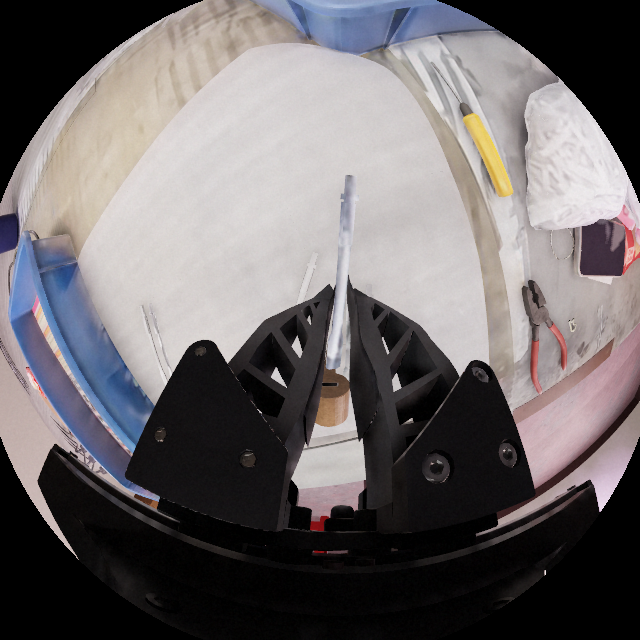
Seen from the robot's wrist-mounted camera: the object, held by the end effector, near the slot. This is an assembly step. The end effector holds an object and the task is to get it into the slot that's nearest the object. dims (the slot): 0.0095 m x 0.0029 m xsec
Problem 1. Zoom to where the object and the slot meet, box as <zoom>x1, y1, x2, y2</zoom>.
<zoom>280, 300, 390, 410</zoom>
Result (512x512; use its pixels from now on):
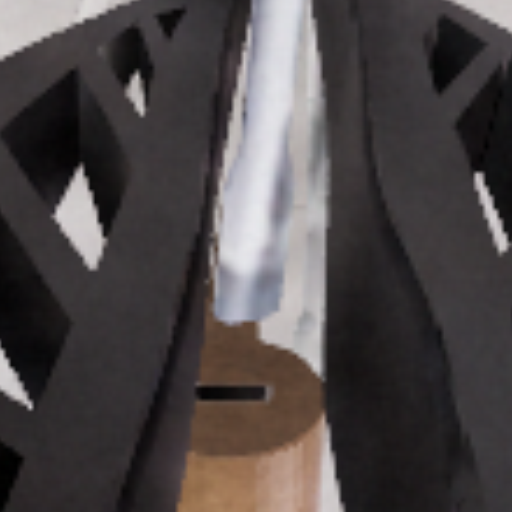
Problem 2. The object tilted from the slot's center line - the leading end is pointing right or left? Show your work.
Leading end at x=245, y=319
30 mm back along its center line: x=270, y=92
If it were straight, that would be at x=246, y=77
The difference has a component of 22.8 px right
At about 9.84 px/mm, that's 22.8 / 9.84 = 2.3 mm
Its tail end leans asin(2.3 / 30) = 4° that way, so its leading end points left
So: left
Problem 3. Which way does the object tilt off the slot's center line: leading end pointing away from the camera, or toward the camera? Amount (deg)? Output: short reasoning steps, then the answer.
Leading end at x=245, y=319
30 mm back along its center line: x=270, y=92
If it were straight, that would be at x=246, y=77
The difference has a component of 12.9 px toward the camera
At about 3.67 px/mm, that's 12.9 / 3.67 = 3.5 mm
Its tail end leans asin(3.5 / 30) = 7° that way, so its leading end points away from the camera
So: away, 7°
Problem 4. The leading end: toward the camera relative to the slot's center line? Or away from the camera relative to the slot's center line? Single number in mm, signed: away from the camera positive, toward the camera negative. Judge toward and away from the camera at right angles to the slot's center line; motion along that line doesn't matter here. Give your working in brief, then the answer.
Leading end at x=245, y=319, slot at x=227, y=392
Gap along the axis ≈ 13.1 mm
Pushed straight in, it lands at x=245, y=408
Its miss has a component of 15.2 px toward the camera
Scale that way ≈ 5.0 px/mm
Offset = 15.2 / 5.0 = 3.0 mm
So: -3.0
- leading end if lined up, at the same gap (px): x=226, y=305
